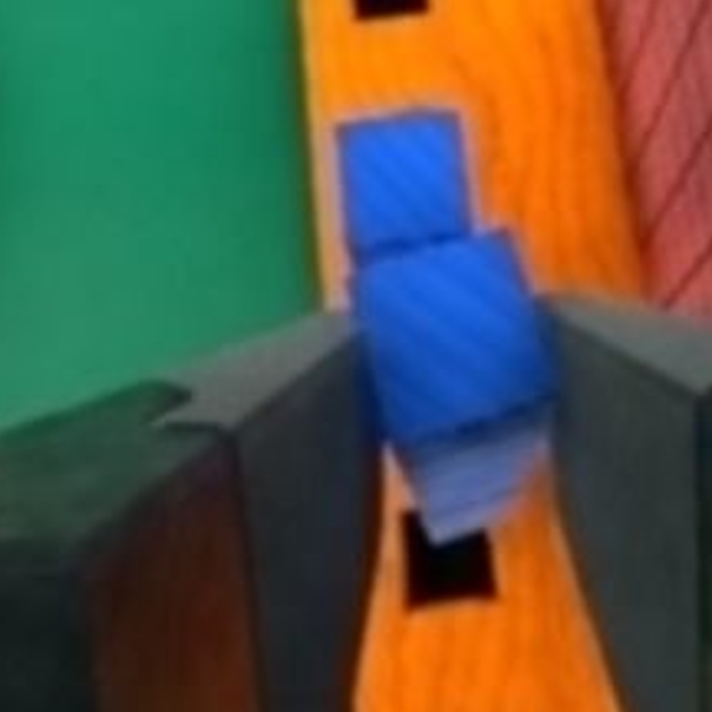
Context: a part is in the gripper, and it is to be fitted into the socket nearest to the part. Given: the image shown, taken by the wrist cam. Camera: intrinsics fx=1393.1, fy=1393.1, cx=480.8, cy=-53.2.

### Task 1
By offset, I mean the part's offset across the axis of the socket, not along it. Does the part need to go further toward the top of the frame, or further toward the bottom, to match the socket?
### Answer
Further toward the bottom
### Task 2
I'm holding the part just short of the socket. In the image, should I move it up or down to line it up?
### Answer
down
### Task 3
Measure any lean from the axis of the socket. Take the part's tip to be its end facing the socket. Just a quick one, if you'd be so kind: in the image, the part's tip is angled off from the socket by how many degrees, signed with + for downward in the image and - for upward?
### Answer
+2°
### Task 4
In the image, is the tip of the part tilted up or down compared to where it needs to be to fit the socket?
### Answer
down
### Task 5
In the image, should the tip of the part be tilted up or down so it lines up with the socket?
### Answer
up
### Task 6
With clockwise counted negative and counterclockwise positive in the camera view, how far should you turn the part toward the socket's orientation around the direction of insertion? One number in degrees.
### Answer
-10°
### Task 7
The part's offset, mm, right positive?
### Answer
2.1 mm
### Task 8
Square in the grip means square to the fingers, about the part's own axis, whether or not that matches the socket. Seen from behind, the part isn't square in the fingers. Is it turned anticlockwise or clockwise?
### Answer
anticlockwise
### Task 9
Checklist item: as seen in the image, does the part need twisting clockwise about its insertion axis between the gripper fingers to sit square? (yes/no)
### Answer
Yes
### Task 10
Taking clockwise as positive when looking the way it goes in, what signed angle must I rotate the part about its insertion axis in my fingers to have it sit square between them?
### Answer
13°
